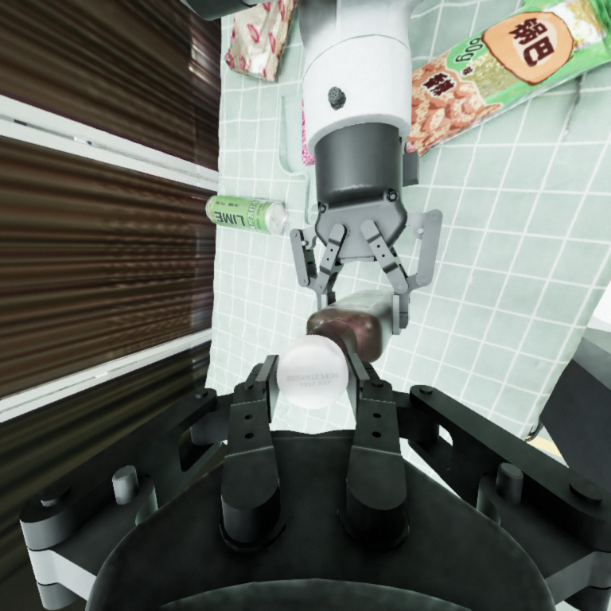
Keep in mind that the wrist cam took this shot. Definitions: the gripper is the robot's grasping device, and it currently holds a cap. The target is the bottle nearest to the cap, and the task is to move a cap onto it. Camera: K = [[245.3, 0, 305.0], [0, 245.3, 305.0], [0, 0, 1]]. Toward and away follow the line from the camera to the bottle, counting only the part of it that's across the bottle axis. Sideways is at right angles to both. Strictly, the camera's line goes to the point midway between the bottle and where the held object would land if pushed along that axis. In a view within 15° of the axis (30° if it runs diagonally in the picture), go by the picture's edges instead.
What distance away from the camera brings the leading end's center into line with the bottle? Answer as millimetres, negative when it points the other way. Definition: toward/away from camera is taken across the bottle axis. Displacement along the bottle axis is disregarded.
-2
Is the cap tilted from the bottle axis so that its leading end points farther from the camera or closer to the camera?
Farther
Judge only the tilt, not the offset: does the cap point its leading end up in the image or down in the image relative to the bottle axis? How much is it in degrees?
Up, 21°
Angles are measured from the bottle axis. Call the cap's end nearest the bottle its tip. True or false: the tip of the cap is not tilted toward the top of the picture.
False
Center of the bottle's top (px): (323, 352)
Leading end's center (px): (312, 365)
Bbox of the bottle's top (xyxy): [301, 327, 348, 376]
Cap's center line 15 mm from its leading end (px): (312, 378)
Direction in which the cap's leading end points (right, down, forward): [0.02, -0.26, 0.97]
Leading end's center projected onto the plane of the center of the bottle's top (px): (322, 356)
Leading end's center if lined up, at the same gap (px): (313, 361)
